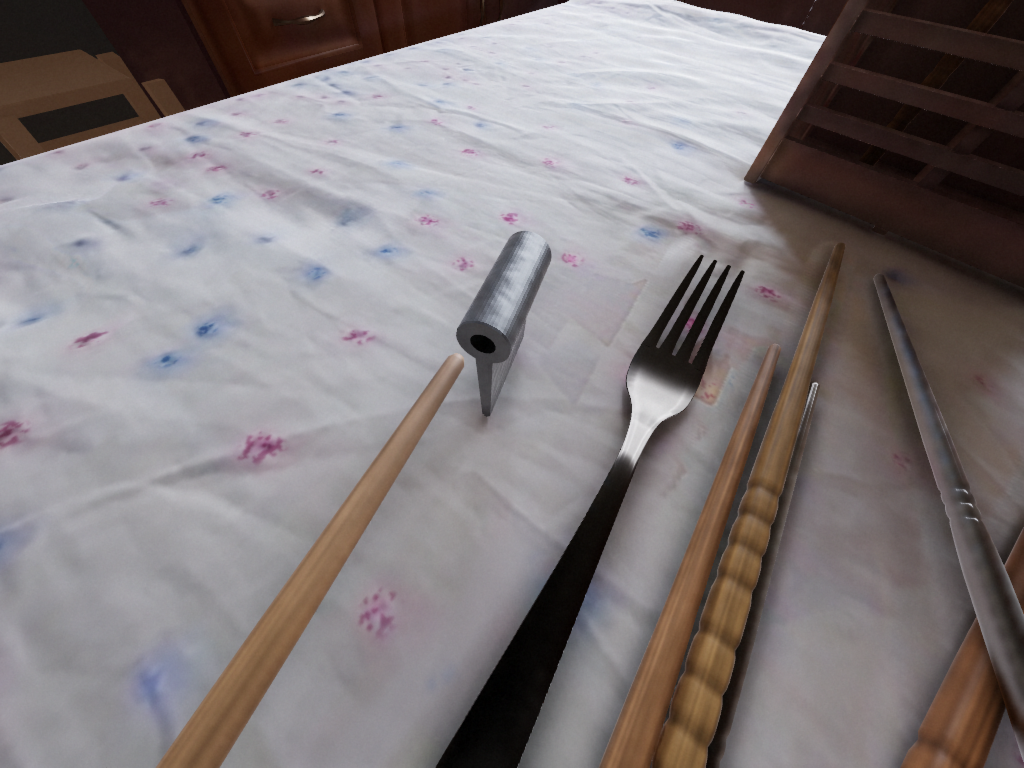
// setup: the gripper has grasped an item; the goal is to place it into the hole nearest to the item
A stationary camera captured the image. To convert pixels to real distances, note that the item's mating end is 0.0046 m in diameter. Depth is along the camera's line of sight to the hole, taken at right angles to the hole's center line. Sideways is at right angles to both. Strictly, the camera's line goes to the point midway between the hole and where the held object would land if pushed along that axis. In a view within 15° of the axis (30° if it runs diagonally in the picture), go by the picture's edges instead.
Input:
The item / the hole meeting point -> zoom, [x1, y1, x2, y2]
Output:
[330, 250, 570, 490]
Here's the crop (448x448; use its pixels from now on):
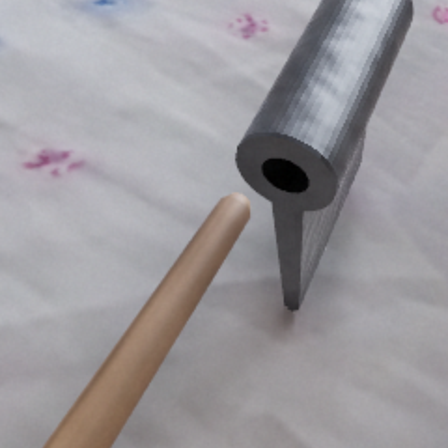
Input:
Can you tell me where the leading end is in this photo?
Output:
[240, 199]
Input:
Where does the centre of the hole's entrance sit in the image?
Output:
[285, 176]
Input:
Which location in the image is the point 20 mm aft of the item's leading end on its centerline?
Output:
[142, 349]
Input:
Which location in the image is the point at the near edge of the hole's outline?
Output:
[292, 162]
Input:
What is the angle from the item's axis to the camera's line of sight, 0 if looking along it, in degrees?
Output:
59°
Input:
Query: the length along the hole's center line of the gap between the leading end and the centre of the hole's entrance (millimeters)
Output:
8 mm
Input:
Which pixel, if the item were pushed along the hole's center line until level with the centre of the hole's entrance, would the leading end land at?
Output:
[269, 146]
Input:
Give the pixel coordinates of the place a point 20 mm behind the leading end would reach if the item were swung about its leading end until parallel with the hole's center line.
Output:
[157, 355]
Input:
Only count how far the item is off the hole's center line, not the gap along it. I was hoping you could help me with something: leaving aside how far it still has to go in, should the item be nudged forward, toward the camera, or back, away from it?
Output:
back
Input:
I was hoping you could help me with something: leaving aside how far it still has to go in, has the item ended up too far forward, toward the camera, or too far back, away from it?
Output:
forward
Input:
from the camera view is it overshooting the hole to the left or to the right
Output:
to the left
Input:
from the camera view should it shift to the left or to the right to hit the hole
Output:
to the right
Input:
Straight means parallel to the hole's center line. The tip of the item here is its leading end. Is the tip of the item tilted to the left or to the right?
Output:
The tip is tilted to the right.
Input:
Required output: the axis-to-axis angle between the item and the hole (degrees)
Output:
5°
